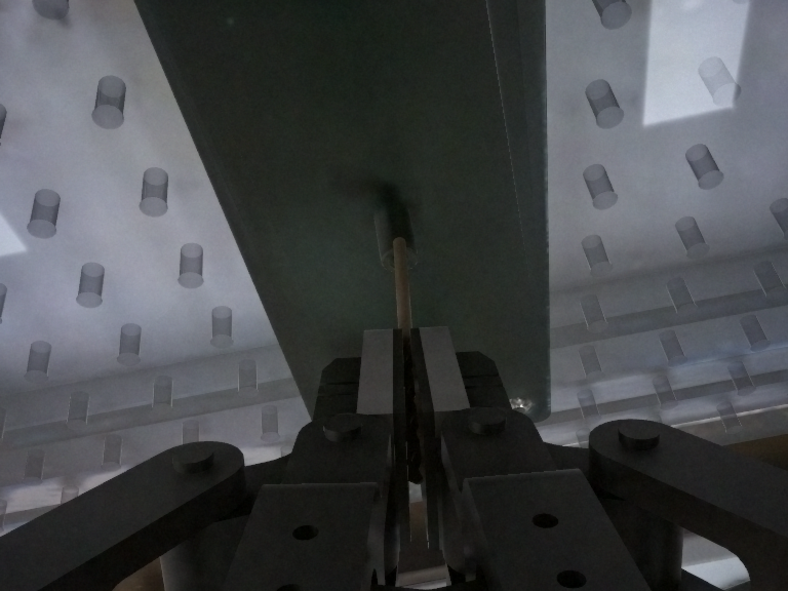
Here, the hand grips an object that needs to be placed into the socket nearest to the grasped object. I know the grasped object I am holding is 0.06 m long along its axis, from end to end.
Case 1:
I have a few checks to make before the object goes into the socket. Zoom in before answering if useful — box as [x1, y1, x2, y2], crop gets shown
[300, 120, 530, 350]
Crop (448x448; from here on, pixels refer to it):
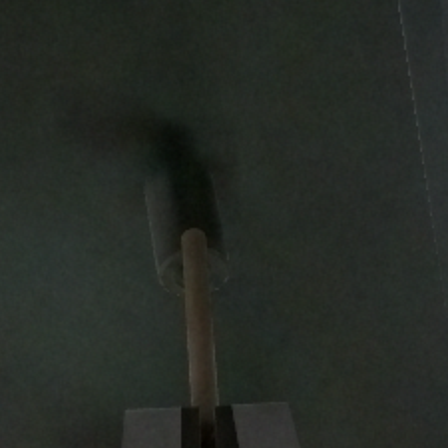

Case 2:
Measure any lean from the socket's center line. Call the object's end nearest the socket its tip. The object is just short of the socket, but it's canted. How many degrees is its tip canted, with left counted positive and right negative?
-4°

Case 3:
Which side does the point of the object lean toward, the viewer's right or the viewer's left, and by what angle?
The viewer's right, 4°

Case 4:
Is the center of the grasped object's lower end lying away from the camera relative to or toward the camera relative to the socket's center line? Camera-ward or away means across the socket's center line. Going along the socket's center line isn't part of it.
toward

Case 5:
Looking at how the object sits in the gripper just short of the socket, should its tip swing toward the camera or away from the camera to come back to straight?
Its tip should swing 10° toward the camera.

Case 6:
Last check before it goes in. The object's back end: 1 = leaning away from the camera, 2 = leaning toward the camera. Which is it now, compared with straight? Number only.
2

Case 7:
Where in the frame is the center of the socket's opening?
(194, 275)

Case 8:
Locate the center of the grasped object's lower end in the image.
(193, 236)

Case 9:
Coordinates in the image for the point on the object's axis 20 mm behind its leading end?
(202, 364)

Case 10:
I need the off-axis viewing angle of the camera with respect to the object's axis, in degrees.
37

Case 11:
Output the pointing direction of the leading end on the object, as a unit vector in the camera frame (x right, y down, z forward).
[-0.04, -0.65, 0.76]

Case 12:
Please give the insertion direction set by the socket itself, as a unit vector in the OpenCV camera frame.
[-0.12, -0.76, 0.64]

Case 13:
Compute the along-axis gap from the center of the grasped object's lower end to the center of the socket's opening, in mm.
3

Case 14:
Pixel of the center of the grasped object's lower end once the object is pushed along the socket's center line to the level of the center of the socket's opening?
(190, 217)
